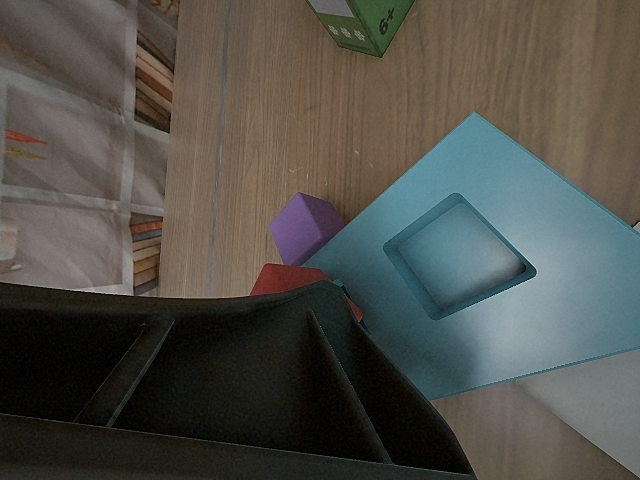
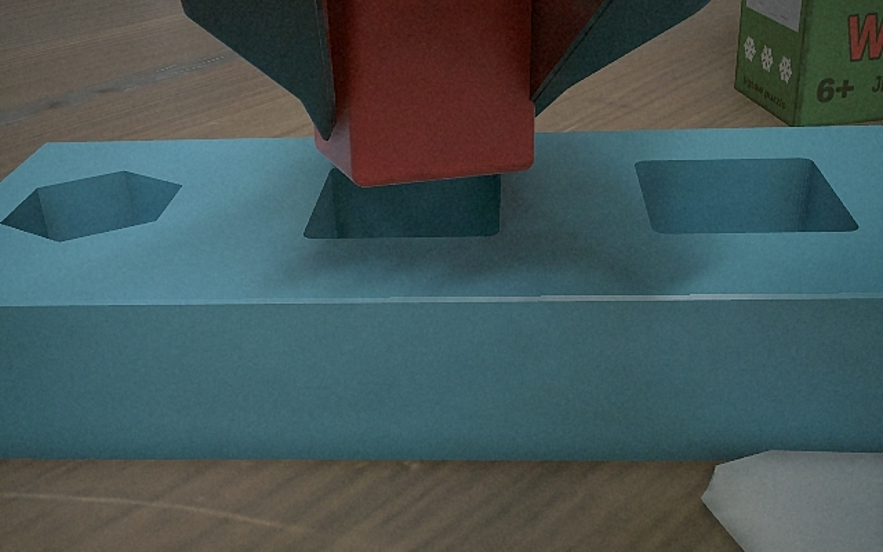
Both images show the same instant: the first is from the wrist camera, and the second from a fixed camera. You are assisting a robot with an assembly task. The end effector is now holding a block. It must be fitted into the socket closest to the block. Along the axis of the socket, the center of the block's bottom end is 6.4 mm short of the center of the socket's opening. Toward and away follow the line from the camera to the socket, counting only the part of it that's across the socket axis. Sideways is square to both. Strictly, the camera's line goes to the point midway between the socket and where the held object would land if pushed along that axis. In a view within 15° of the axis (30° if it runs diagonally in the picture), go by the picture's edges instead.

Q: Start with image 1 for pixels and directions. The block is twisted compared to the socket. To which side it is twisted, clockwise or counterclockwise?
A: Counterclockwise

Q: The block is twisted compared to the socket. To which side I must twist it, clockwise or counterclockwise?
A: Clockwise

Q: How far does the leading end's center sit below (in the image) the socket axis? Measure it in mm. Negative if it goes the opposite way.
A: -6.6

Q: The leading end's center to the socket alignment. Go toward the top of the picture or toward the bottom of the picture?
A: down

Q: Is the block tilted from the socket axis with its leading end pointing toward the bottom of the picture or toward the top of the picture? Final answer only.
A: down

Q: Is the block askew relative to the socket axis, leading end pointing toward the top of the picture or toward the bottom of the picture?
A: down

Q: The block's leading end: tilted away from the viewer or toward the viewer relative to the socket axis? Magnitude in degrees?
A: 0°

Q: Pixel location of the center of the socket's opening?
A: [332, 324]

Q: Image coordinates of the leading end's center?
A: [323, 315]

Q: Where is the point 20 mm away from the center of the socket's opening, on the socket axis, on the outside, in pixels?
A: [310, 334]

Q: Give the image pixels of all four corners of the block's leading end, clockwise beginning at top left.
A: [320, 267], [365, 314], [327, 370], [292, 316]

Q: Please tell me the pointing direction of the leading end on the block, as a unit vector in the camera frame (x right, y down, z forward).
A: [0.68, 0.17, 0.72]

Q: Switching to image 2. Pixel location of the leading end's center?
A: [420, 161]

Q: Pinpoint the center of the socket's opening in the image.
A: [408, 198]

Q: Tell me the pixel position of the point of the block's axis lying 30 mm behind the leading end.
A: [416, 29]

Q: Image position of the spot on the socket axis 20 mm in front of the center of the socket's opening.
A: [403, 114]

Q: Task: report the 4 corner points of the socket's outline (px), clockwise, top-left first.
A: [331, 166], [501, 163], [499, 236], [300, 239]

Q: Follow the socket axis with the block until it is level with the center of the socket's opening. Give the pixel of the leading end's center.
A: [421, 187]

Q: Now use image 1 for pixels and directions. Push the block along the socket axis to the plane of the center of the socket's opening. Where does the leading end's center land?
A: [330, 313]

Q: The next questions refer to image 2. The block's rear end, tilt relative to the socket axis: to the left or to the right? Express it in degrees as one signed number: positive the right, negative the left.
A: 2
